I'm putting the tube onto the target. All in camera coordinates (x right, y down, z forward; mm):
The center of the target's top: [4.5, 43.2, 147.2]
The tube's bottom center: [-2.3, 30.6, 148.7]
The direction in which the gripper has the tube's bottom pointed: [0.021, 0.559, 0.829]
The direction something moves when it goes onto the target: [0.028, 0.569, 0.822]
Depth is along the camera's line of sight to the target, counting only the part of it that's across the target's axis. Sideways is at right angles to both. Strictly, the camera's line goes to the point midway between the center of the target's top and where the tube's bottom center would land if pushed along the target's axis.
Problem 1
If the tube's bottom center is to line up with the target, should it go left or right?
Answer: right
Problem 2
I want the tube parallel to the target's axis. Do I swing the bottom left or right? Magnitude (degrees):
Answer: 0 degrees
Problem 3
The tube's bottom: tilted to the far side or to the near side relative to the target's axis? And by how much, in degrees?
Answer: 1 degree to the far side
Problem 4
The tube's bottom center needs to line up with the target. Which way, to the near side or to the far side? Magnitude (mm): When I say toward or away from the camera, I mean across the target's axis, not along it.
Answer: 12 mm to the near side
